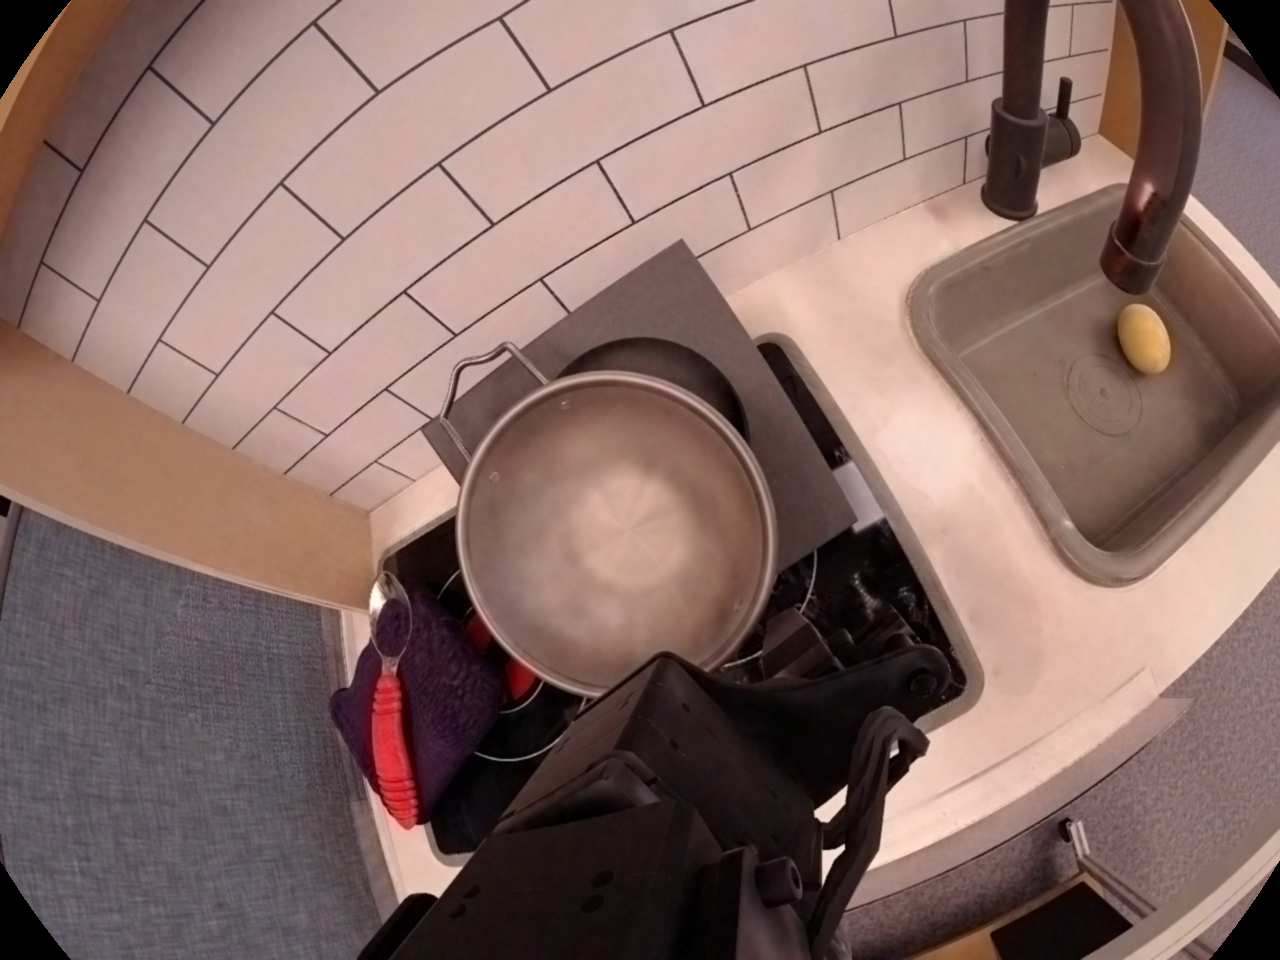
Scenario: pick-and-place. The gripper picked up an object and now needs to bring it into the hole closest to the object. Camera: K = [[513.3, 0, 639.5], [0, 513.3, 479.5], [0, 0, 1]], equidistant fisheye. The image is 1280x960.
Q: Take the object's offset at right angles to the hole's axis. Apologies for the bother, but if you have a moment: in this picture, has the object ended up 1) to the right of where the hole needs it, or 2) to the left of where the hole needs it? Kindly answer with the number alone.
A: 2
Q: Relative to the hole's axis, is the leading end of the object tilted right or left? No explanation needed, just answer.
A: Right
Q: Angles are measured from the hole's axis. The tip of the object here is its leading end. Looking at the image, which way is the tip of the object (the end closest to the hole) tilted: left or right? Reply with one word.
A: right
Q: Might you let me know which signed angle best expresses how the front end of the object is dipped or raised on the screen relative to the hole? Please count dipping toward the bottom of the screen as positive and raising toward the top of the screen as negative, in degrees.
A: +10.2°
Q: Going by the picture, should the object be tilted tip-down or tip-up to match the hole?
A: tip-up
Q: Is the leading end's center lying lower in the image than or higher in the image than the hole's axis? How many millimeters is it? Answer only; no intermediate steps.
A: Lower, 26.4 mm
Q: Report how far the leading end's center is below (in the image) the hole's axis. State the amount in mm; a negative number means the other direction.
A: 26.4
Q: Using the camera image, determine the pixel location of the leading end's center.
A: [628, 529]
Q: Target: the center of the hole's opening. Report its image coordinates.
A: [640, 448]
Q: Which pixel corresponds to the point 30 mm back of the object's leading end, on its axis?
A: [602, 544]
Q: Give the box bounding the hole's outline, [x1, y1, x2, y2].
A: [533, 337, 750, 551]
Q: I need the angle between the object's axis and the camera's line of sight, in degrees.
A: 16.4°
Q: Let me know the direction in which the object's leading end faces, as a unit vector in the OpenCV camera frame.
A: [0.22, -0.05, 0.97]
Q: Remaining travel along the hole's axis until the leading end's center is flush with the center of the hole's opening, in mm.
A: Hard to tell when looking along the axis: probably 0 to 14 mm. A side view would help.
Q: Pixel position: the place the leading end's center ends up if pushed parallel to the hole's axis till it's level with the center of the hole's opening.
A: [629, 520]
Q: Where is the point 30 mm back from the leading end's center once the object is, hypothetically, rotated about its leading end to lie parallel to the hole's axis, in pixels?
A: [622, 563]
